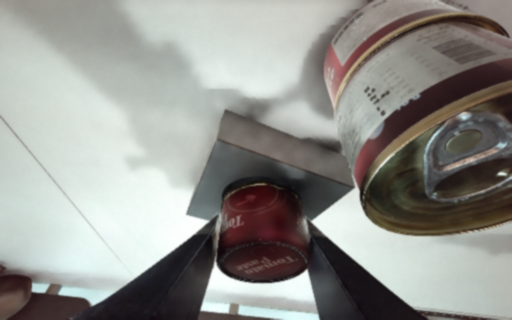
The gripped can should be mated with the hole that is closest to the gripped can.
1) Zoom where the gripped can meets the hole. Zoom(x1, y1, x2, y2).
zoom(170, 130, 340, 300)
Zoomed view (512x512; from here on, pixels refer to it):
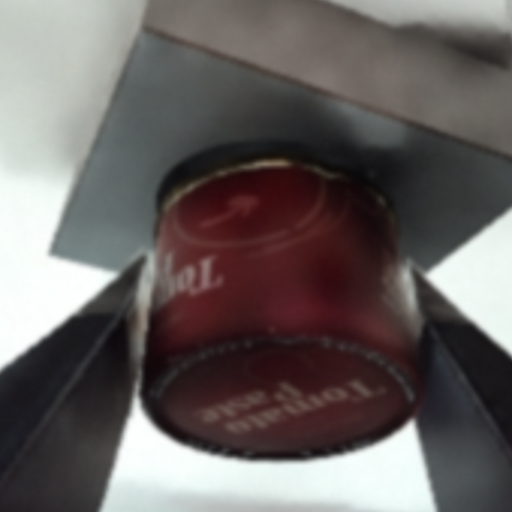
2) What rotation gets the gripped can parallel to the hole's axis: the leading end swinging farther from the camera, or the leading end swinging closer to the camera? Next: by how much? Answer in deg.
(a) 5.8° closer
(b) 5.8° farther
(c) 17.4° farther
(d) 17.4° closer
a
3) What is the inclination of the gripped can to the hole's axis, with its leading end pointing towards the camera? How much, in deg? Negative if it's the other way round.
-5.8
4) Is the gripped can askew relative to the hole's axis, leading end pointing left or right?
Left
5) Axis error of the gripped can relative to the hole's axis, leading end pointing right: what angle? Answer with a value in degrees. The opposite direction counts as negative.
-4.2
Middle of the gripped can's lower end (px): (276, 233)
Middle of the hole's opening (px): (274, 216)
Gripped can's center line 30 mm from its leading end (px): (280, 361)
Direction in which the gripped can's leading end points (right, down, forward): [-0.01, -0.65, 0.76]
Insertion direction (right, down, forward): [0.06, -0.72, 0.69]
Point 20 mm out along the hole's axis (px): (270, 297)
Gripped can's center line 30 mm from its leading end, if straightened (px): (268, 367)
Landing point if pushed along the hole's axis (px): (277, 216)
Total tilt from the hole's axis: 7.1°
